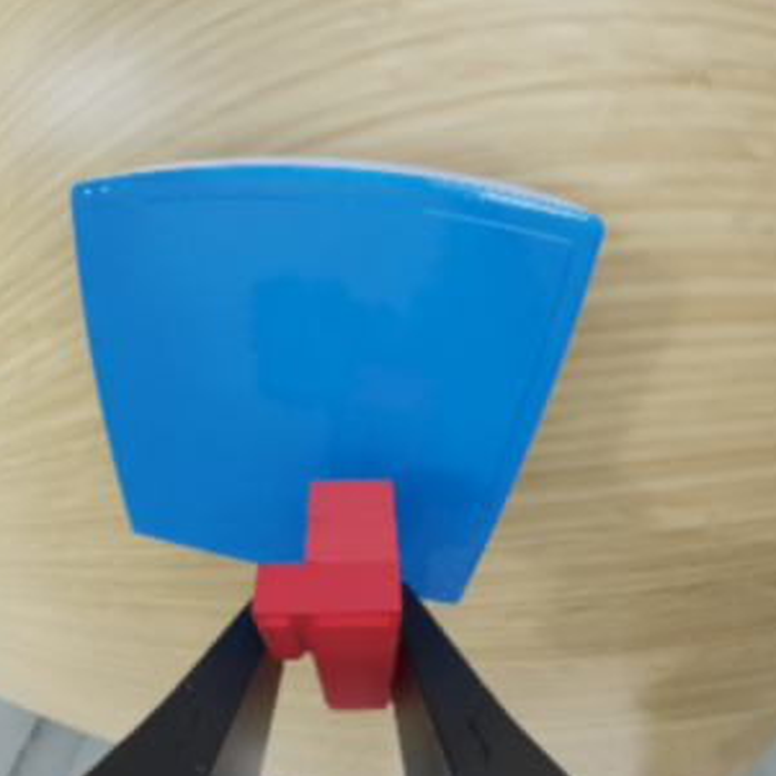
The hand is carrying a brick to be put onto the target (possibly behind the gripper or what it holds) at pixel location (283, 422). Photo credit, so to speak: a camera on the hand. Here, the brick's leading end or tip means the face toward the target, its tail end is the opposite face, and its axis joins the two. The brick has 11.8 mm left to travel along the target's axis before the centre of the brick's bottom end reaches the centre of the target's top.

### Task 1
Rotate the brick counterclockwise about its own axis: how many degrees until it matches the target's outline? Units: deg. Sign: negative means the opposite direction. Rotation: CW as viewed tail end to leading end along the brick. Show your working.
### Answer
Across its leading end, its midline runs from [320, 553] to [389, 551]
Matched to the target, that would run from [320, 550] to [388, 554]
So it's rolled about 8° counterclockwise
Final answer: -8

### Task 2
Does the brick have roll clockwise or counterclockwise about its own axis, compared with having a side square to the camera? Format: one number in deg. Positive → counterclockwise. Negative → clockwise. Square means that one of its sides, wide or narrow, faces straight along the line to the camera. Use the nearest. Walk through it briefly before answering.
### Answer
Across its leading end, its midline runs from [320, 553] to [389, 551]
Square to the camera, that would run from [320, 552] to [389, 552]
So it's rolled about 2° counterclockwise
Final answer: 2

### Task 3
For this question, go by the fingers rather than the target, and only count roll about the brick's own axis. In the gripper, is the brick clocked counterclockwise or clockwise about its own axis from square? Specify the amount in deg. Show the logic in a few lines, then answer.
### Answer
Across its leading end, its midline runs from [320, 553] to [389, 551]
Square in the fingers, that would run from [320, 552] to [389, 553]
So it's rolled about 4° counterclockwise
Final answer: 4° counterclockwise

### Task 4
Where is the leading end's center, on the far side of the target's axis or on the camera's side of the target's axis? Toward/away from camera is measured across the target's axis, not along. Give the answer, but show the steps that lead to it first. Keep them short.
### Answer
Leading end at [354, 552], target at [283, 422]
Gap along the axis ≈ 11.8 mm
Pushed straight on, it lands at [364, 518]
Its miss has a component of 58.1 px away from the camera
Scale that way ≈ 3.26 px/mm
Offset = 58.1 / 3.26 = 17.8 mm
Final answer: far side

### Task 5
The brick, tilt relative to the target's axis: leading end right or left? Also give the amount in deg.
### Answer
14° left

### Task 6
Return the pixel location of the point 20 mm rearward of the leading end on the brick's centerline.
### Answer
[355, 630]

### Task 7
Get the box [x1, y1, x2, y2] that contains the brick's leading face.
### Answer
[310, 478, 391, 604]

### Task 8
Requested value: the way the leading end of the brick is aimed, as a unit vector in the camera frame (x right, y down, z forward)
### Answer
[0.01, -0.74, 0.67]

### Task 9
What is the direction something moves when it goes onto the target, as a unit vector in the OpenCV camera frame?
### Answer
[0.23, -0.64, 0.74]

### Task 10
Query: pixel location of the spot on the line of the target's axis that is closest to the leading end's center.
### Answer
[265, 451]

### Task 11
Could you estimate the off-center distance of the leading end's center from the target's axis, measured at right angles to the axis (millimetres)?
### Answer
31.9
